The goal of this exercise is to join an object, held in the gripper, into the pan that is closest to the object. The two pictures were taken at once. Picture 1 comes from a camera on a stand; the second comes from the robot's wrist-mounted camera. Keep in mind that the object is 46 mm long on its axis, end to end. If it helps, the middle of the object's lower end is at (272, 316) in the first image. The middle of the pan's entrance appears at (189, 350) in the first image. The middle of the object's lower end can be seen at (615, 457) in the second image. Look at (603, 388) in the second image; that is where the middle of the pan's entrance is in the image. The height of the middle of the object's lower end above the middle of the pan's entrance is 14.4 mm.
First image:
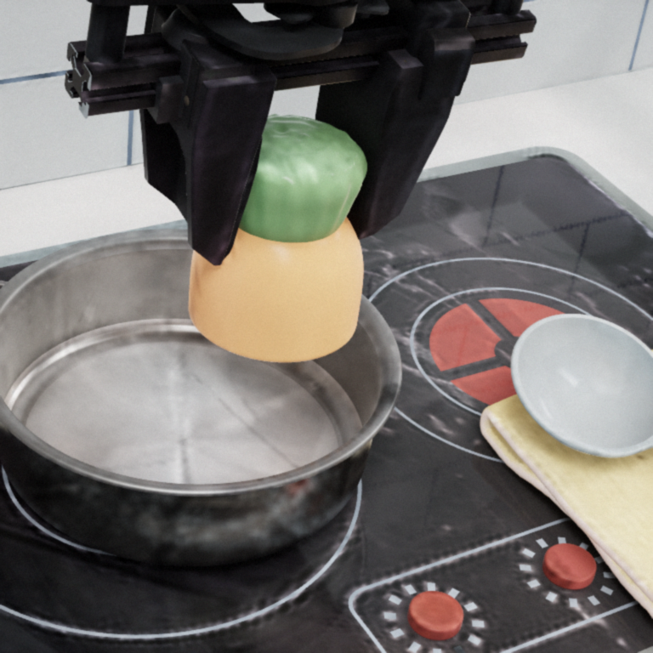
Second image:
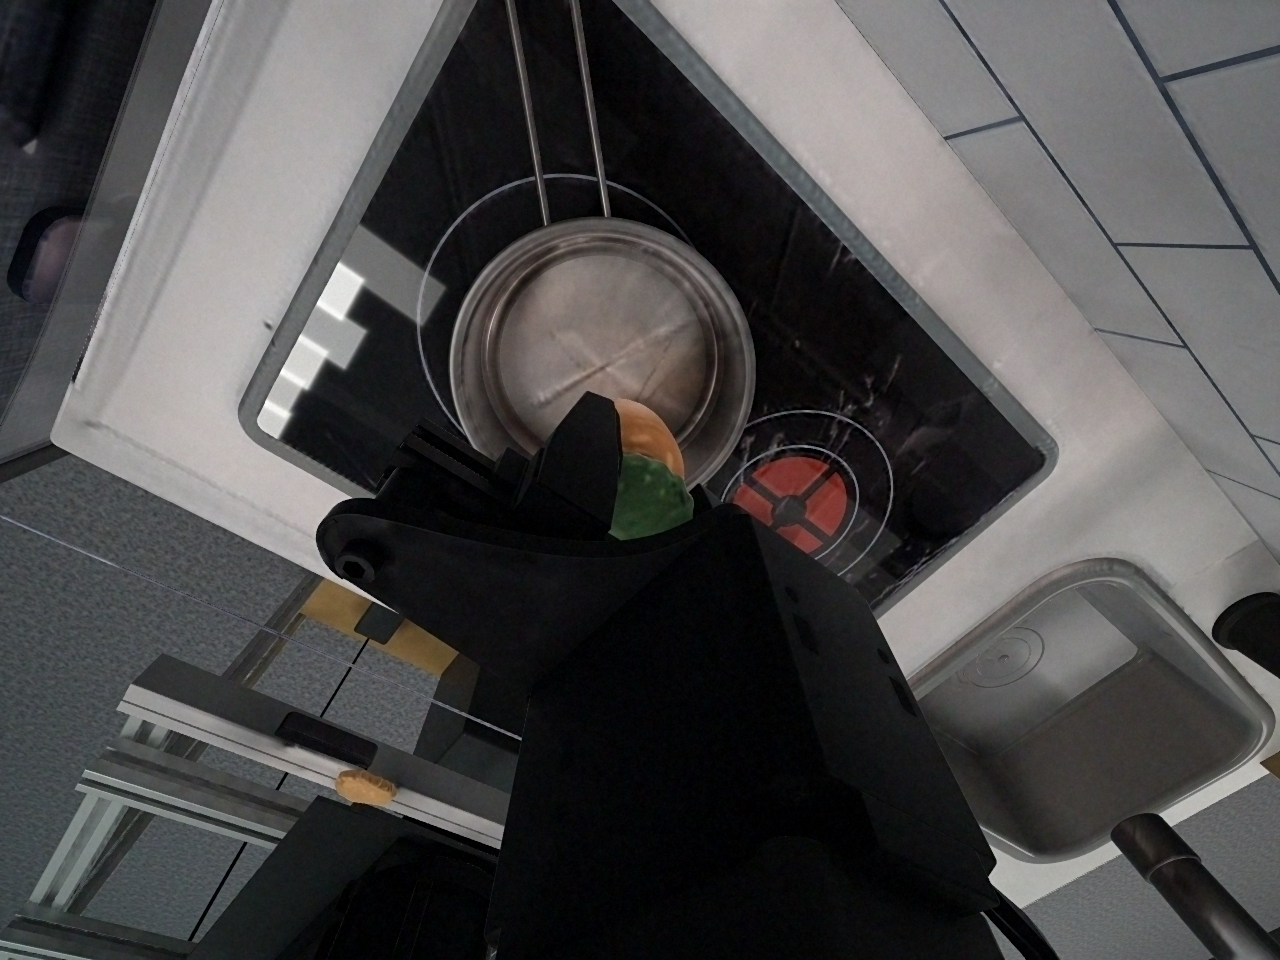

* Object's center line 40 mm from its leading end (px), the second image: (630, 518)
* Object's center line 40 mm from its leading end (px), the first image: (289, 154)
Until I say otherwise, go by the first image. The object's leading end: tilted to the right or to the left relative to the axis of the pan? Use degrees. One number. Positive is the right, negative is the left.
1
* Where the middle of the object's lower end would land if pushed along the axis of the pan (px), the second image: (614, 440)
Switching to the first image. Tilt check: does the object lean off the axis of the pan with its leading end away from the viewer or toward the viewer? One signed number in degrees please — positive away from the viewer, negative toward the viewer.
-4
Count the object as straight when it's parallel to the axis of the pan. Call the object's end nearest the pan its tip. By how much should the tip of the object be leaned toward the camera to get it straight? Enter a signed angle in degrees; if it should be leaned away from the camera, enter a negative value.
-4°
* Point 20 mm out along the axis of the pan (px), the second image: (603, 407)
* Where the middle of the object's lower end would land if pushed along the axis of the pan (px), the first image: (266, 367)
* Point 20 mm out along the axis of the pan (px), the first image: (195, 279)
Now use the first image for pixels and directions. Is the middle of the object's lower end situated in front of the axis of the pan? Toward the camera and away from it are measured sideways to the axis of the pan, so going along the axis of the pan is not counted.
Yes
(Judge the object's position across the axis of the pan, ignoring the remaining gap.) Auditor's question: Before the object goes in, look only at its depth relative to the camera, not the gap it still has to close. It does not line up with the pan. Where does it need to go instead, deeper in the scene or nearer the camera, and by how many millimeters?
Deeper in the scene, 3 mm
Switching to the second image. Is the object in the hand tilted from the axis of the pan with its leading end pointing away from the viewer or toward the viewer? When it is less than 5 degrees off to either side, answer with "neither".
neither
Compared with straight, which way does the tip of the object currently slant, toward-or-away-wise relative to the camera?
Away from the camera
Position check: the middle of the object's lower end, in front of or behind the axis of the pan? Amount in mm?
Behind, 18 mm
